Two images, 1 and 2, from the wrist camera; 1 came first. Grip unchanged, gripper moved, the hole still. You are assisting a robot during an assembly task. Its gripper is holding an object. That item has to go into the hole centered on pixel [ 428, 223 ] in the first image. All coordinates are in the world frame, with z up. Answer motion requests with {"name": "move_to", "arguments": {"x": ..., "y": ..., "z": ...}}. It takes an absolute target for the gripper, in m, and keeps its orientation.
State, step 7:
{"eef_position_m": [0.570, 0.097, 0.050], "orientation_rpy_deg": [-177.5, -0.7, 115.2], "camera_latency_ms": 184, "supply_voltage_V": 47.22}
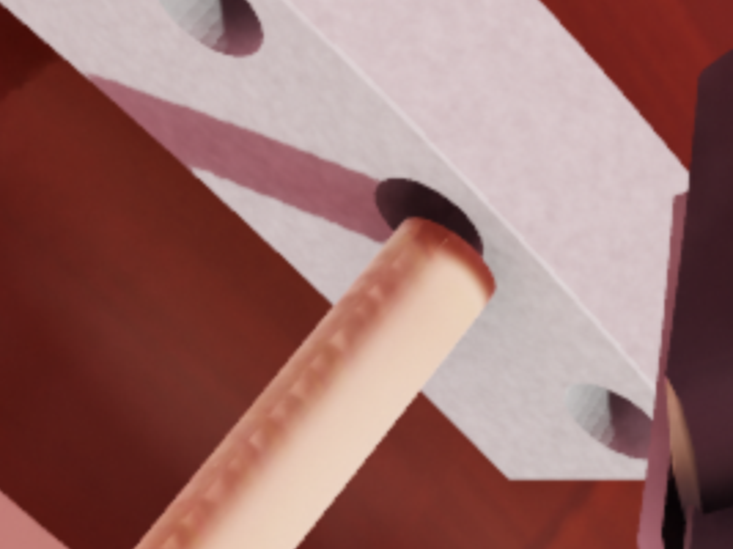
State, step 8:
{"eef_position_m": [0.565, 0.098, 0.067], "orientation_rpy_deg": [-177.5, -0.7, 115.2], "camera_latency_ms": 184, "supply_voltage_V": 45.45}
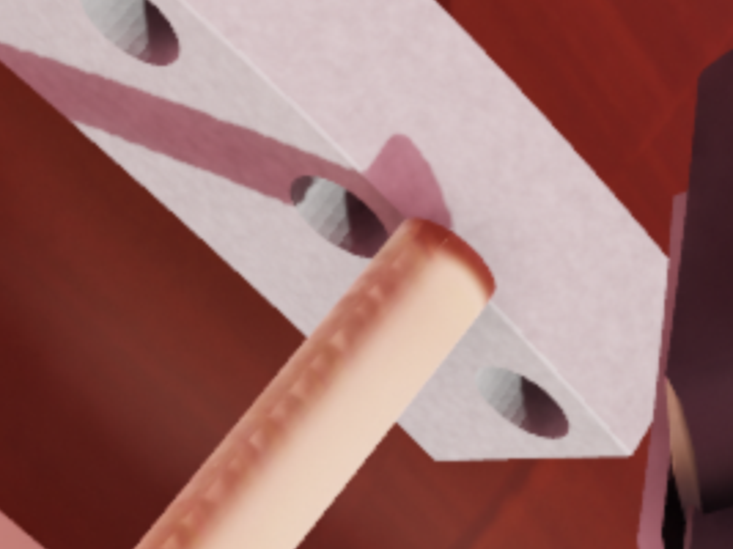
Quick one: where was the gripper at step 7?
[0.570, 0.097, 0.050]
